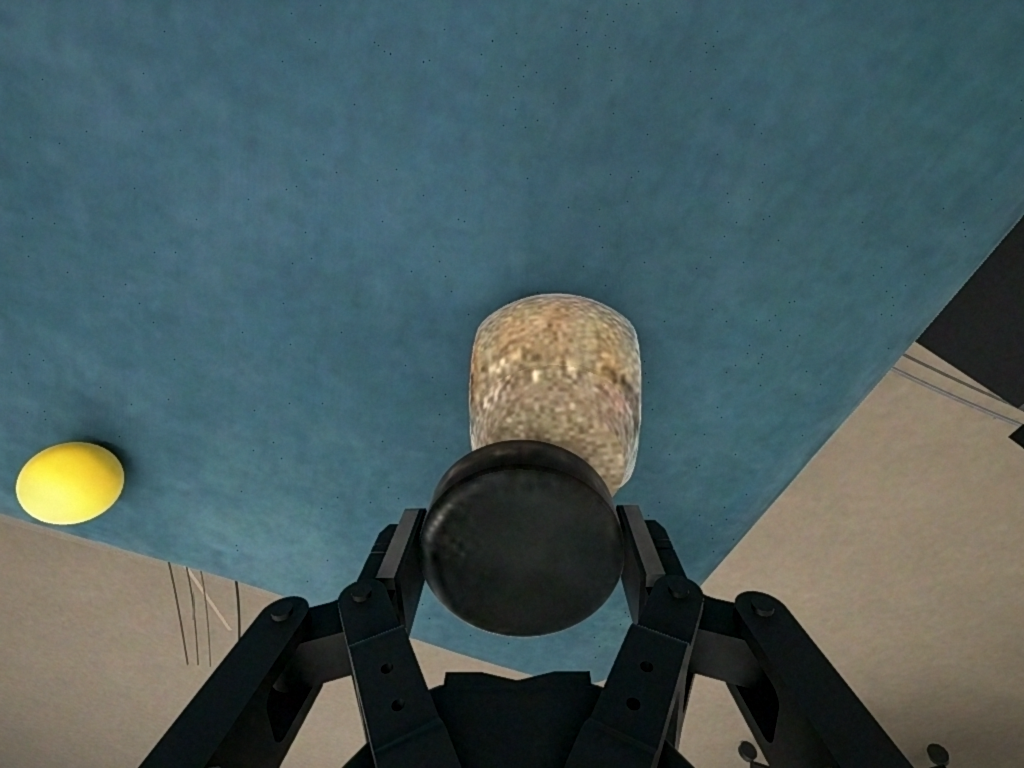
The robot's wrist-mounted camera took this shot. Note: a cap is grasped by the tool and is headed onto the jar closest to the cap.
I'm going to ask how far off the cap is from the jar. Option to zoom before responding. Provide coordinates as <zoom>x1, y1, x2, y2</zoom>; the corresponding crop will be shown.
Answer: <zoom>320, 320, 690, 690</zoom>
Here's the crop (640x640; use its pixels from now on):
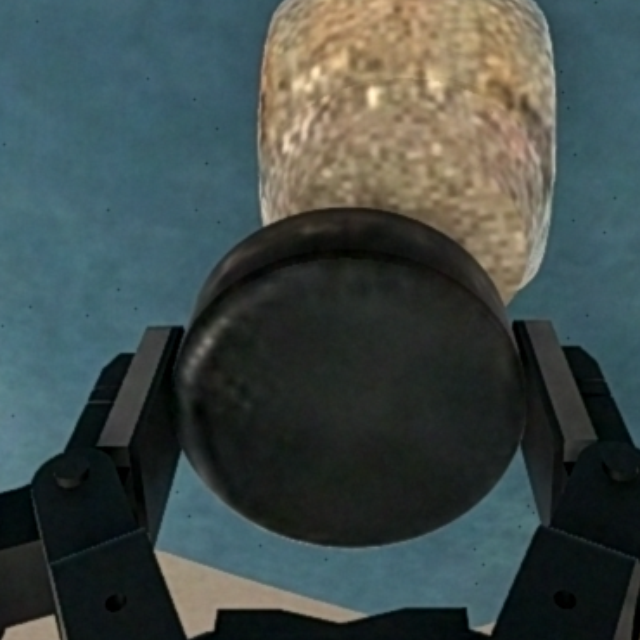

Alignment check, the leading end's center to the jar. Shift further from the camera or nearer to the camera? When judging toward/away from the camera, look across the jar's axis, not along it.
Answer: Nearer

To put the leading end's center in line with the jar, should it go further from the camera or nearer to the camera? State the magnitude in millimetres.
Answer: 8.0 mm nearer

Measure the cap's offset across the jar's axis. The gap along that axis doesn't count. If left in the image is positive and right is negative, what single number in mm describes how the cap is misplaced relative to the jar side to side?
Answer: +10.1 mm

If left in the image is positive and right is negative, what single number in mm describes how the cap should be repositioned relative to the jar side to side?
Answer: -10.1 mm

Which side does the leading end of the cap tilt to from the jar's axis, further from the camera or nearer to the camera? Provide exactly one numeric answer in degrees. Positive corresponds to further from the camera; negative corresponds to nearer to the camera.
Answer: 9

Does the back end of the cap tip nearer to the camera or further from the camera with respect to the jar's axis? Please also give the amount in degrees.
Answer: 9° nearer

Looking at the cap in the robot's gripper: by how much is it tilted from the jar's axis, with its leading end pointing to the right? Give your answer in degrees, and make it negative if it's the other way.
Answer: -3

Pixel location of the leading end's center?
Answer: [348, 351]

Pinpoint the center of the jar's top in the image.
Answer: [402, 255]

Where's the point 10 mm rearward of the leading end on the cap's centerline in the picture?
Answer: [348, 383]

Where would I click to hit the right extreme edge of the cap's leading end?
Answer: [510, 359]

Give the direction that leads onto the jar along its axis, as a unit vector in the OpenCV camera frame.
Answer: [0.09, -0.48, 0.87]

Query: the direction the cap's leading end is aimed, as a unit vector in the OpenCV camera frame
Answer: [0.03, -0.33, 0.94]

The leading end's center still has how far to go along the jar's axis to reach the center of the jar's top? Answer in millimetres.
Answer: 22.2 mm

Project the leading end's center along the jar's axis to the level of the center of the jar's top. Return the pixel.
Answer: [355, 280]
